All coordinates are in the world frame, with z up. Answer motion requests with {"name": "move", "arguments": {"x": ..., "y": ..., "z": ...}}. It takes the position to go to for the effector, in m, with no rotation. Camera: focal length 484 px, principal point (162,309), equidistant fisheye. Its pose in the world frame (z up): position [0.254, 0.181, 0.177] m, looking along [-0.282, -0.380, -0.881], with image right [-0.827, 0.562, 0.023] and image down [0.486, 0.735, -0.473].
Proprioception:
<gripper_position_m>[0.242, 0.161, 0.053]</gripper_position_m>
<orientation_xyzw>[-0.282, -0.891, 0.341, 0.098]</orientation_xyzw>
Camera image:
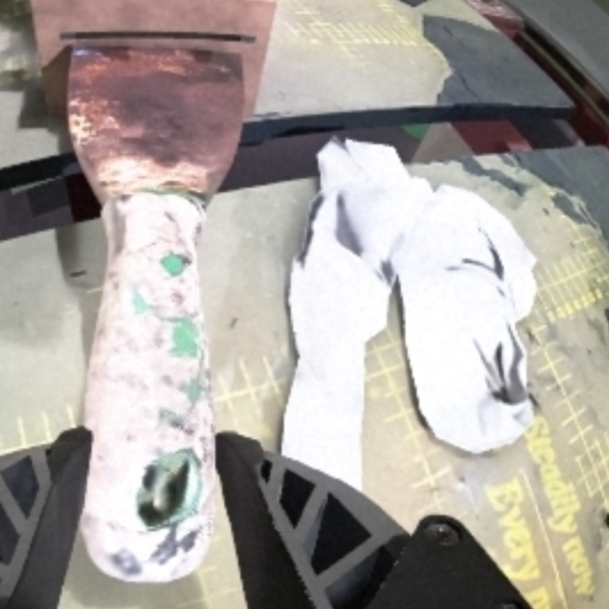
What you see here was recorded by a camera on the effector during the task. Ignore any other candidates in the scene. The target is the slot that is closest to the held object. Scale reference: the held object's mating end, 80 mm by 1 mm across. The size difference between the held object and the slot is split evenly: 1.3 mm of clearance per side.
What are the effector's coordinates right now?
[0.242, 0.161, 0.053]

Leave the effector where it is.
{"name": "move", "arguments": {"x": 0.242, "y": 0.161, "z": 0.053}}

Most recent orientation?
[-0.282, -0.891, 0.341, 0.098]
